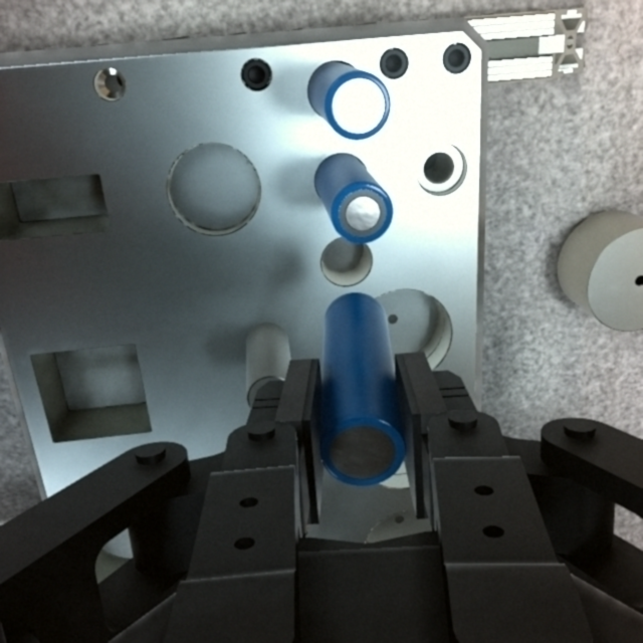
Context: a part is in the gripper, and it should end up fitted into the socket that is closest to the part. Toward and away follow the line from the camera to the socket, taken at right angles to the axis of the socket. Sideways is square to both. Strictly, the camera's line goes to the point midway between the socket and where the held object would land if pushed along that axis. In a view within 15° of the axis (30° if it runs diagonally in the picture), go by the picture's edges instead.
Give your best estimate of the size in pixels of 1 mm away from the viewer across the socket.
2.6

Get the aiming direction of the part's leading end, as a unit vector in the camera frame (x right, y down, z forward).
[0.02, -0.44, 0.90]

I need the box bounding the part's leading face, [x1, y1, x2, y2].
[324, 291, 386, 347]

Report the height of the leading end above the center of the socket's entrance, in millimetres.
54.7

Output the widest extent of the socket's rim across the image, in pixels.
51

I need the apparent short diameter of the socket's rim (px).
48

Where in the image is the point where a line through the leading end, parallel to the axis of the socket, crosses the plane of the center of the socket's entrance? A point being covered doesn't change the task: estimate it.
(332, 262)

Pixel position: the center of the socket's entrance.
(346, 261)

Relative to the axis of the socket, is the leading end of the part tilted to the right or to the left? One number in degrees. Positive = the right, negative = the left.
8

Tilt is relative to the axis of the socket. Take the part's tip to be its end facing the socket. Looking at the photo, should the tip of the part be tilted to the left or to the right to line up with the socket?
To the left.

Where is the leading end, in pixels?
(355, 319)
